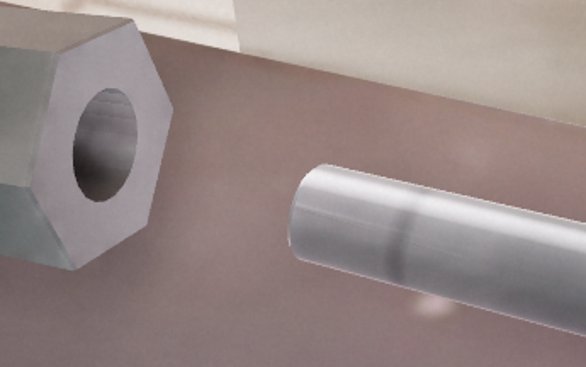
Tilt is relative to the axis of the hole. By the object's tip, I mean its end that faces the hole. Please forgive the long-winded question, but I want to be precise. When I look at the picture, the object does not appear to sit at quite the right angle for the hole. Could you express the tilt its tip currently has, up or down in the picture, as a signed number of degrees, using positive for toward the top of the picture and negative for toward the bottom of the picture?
+4.1°
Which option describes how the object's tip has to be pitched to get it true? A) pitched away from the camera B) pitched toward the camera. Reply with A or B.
A
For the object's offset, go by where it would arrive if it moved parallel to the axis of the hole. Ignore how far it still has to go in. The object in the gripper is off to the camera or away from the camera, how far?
To the camera, 2.2 mm.
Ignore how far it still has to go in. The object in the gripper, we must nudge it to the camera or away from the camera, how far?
Away from the camera, 2.2 mm.
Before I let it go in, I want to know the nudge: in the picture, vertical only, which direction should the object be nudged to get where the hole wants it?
Up
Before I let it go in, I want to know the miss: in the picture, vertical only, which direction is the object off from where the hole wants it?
Down
